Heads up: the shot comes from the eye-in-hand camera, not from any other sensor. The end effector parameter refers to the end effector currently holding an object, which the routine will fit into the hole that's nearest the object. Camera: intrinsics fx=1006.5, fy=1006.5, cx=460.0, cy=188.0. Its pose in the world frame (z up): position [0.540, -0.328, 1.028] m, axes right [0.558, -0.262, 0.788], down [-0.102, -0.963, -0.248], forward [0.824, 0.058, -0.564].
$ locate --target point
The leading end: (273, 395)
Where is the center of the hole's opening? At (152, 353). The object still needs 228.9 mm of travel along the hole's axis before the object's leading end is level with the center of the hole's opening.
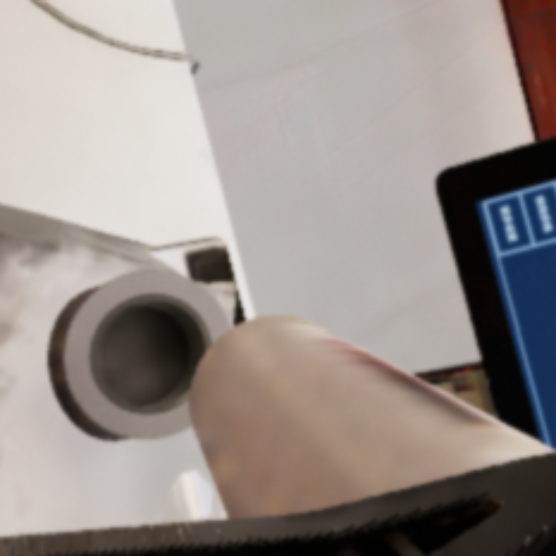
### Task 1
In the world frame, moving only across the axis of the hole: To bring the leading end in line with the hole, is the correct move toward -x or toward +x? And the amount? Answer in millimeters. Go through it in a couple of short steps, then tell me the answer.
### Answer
Move to the right ≈ 11.1 mm, along [0.87, -0.30, 0.39]
Move toward the bottom of the picture ≈ -23.8 mm, along [-0.27, -0.95, -0.12]
x: 11.1 × 0.87 + -23.8 × -0.27 = 16.1 mm
Final answer: +x, 16.1 mm

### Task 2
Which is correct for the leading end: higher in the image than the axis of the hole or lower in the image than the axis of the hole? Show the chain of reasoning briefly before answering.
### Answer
Leading end at (273, 395), hole at (152, 353)
Gap along the axis ≈ 228.9 mm
Pushed straight in, it lands at (127, 399)
Its miss has a component of 46.3 px toward the bottom of the picture
Scale that way ≈ 1.95 px/mm
Offset = 46.3 / 1.95 = 23.7 mm
Final answer: Lower

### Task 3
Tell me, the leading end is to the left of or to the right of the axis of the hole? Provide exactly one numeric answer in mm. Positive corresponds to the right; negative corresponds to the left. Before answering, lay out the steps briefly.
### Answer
Leading end at (273, 395), hole at (152, 353)
Gap along the axis ≈ 228.9 mm
Pushed straight in, it lands at (127, 399)
Its miss has a component of 21.8 px to the left
Scale that way ≈ 1.96 px/mm
Offset = 21.8 / 1.96 = 11.1 mm
Final answer: -11.1

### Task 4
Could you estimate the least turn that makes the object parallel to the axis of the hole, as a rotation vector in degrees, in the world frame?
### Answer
[-6, 12, -3]

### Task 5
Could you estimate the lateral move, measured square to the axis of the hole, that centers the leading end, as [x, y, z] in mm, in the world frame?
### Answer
[16.1, 19.4, 7.3]

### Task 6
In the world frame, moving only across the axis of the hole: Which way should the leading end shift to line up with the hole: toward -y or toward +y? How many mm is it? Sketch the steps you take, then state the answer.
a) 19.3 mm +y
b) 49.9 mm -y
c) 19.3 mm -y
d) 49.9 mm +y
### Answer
Move to the right ≈ 11.1 mm, along [0.87, -0.30, 0.39]
Move toward the bottom of the picture ≈ -23.8 mm, along [-0.27, -0.95, -0.12]
y: 11.1 × -0.3 + -23.8 × -0.95 = 19.3 mm
Final answer: a

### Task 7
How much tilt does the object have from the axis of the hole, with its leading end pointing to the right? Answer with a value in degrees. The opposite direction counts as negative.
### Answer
10

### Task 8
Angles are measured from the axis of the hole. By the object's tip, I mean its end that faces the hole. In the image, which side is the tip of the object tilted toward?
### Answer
Right

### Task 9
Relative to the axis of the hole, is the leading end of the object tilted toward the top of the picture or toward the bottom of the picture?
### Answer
Up

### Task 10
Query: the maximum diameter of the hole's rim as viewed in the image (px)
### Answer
111 px

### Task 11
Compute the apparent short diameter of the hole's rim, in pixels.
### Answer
104 px

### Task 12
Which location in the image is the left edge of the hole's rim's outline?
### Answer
(96, 351)

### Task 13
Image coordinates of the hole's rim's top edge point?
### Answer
(155, 299)

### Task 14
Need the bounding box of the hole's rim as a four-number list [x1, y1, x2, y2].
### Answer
[96, 300, 205, 407]

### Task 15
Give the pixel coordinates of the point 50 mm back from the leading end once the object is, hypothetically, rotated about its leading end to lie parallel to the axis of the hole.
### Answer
(331, 394)
